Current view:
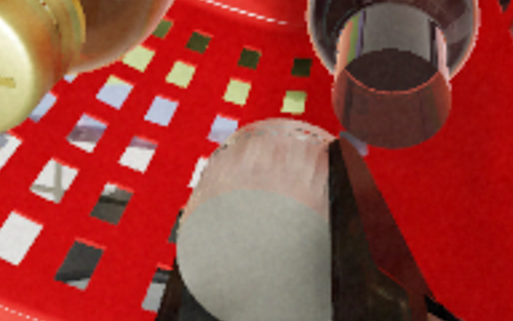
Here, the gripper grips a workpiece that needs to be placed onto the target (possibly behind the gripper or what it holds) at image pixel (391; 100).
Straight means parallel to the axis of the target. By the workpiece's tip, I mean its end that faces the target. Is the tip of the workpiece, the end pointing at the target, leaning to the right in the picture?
Yes
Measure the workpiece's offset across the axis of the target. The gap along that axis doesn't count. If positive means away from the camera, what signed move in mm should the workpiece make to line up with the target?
-13 mm
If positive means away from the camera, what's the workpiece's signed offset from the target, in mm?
+13 mm
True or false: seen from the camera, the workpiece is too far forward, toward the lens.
False
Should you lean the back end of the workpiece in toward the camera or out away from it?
away
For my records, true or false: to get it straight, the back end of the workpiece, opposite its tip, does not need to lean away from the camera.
False
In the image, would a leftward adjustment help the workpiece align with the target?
No
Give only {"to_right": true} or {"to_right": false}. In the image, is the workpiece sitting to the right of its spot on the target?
{"to_right": false}
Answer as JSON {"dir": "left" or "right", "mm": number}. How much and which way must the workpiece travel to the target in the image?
{"dir": "right", "mm": 19}
